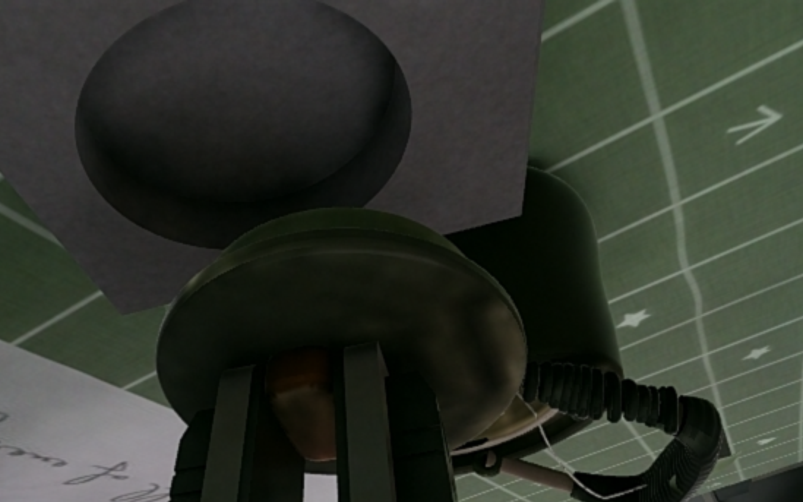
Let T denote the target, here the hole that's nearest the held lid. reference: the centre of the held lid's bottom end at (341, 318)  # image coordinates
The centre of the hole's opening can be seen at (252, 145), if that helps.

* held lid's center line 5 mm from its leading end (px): (342, 340)
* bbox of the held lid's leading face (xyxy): [199, 205, 482, 401]
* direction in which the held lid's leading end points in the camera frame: [-0.04, -0.76, 0.65]
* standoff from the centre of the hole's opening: 0.0339 m
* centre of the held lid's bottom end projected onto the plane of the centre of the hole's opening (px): (308, 175)
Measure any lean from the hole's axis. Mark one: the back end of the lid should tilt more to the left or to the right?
right
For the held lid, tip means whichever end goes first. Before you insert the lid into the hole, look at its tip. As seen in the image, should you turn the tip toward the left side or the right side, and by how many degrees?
The left side, 9 degrees
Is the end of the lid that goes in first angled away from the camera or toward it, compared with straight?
away
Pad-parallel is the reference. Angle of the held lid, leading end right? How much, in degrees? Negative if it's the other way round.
+1
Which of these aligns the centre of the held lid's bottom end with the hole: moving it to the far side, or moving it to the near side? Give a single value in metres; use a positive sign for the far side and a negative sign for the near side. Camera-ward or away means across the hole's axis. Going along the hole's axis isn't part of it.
-0.0104
